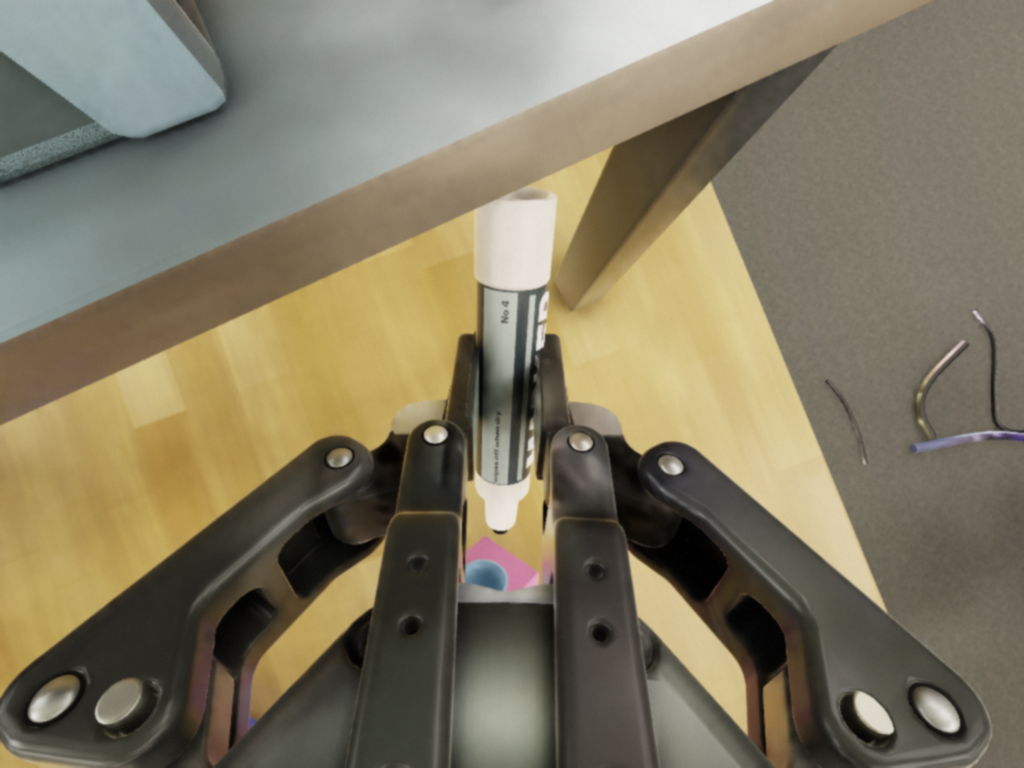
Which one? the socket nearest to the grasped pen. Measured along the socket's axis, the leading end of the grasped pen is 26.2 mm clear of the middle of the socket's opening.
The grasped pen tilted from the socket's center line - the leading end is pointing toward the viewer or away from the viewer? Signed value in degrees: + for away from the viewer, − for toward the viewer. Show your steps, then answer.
If it were straight, the grasped pen would be seen about 44° from end-on
It's seen about 41° from end-on
Its rear end leans 44 - 41 = 3° toward the viewer, so its leading end points away from the viewer
Final answer: 3
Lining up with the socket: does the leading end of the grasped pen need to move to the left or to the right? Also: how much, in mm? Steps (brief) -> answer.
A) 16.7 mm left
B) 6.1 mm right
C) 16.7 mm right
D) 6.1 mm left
Leading end at (500, 530), socket at (482, 580)
Gap along the axis ≈ 26.2 mm
Pushed straight in, it lands at (498, 580)
Its miss has a component of 15.9 px to the right
Scale that way ≈ 2.59 px/mm
Offset = 15.9 / 2.59 = 6.1 mm
Final answer: D
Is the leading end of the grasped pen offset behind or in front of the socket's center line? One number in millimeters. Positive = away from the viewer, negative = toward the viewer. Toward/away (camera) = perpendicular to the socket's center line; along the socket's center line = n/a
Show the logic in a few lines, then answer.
Leading end at (500, 530), socket at (482, 580)
Gap along the axis ≈ 26.2 mm
Pushed straight in, it lands at (498, 580)
Its miss has a component of 0.3 px toward the viewer
Scale that way ≈ 2.19 px/mm
Offset = 0.3 / 2.19 = 0.1 mm
Final answer: -0.1
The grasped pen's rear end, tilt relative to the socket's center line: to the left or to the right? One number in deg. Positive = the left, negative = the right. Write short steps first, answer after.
Leading end at (500, 530)
50 mm back along its center line: (505, 418)
If it were straight, that would be at (504, 412)
The difference has a component of 1.1 px to the right
At about 3.27 px/mm, that's 1.1 / 3.27 = 0.3 mm
Its rear end leans asin(0.3 / 50) = 0° that way
Final answer: 0
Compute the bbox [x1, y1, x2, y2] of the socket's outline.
[458, 561, 505, 600]
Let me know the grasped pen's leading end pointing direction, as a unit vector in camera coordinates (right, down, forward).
[-0.05, 0.85, 0.53]
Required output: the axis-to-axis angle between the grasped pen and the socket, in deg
4
